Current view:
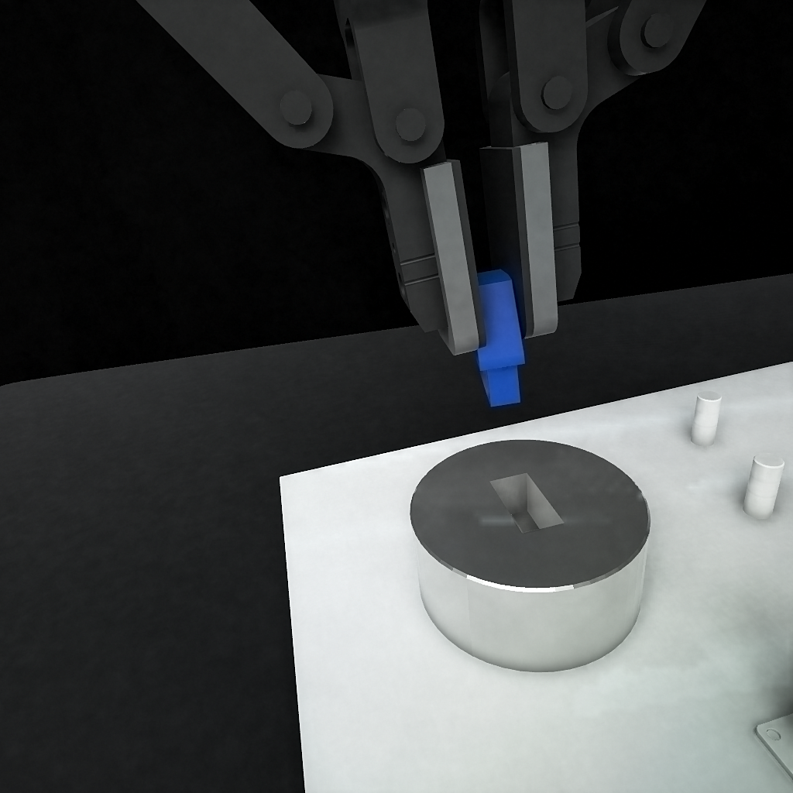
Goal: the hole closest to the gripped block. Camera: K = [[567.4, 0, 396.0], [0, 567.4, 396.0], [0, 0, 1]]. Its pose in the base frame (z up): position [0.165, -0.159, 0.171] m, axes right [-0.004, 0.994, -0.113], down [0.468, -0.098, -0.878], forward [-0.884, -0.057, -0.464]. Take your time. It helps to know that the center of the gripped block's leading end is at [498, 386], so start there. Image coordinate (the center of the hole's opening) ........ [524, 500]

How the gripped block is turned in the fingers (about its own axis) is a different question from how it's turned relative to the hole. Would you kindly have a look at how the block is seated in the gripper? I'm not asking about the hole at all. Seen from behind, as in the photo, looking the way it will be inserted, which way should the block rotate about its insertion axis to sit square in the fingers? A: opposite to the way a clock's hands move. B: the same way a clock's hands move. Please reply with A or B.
A

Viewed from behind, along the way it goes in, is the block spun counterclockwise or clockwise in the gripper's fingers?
clockwise

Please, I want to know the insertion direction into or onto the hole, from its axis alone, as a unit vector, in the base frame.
[0.00, 0.00, -1.00]

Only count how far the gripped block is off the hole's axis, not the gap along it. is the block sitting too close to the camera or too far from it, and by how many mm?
too close to the camera, 2 mm

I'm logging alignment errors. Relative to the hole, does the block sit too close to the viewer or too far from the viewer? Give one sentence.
It sits too close to the viewer.

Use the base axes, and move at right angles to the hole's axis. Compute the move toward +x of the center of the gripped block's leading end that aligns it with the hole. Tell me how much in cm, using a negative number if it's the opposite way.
-0.1

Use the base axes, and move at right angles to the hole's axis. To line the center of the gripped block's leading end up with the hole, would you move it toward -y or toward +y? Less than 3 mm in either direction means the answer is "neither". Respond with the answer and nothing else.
+y

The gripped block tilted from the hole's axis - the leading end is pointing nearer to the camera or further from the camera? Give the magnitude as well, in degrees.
nearer, 1°

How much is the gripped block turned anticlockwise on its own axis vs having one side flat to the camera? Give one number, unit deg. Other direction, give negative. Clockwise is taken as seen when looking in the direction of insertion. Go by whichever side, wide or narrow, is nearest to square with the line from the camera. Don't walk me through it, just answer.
+6

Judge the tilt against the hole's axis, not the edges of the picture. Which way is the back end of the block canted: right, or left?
It's canted left.

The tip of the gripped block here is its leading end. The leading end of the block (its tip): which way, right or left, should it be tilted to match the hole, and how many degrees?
Left, 4°

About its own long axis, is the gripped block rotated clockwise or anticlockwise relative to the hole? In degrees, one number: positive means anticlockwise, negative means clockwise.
-12

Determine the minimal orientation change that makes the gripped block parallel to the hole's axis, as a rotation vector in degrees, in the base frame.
[-4, 1, 0]

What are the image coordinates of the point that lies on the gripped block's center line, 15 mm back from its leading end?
[492, 326]

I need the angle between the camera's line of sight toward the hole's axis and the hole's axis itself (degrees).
51°

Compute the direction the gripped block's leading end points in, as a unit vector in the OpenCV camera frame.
[0.18, 0.88, 0.44]

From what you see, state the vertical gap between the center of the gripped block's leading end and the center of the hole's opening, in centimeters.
3.5 cm

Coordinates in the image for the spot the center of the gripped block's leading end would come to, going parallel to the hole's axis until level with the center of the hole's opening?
[502, 505]

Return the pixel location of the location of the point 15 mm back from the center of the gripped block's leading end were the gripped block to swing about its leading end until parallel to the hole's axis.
[496, 326]
